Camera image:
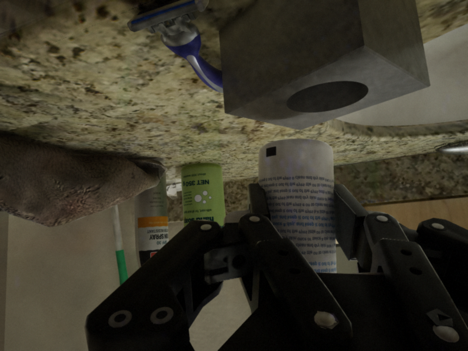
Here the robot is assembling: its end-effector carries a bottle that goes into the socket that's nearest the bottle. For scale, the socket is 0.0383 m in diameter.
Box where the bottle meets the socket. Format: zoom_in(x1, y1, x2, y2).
zoom_in(130, 50, 390, 310)
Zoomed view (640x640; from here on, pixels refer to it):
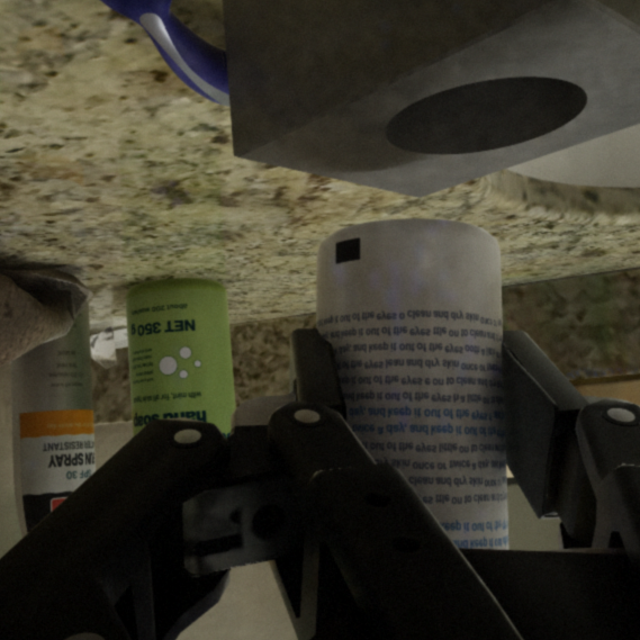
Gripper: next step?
Swing the bottle's tail end 5 deg to the right, pivoting on its leading end. Shift the bottle 18 mm to the right and 10 mm nearer to the camera. Then push it straight in.
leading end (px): [406, 237]
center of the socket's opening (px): [483, 120]
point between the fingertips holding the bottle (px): [402, 369]
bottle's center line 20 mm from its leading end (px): [407, 332]
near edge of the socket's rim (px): [484, 80]
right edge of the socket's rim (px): [586, 103]
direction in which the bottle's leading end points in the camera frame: [0.02, -0.99, 0.16]
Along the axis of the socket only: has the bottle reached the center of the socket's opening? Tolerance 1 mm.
no
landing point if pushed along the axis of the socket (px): [397, 150]
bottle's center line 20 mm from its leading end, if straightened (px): [416, 332]
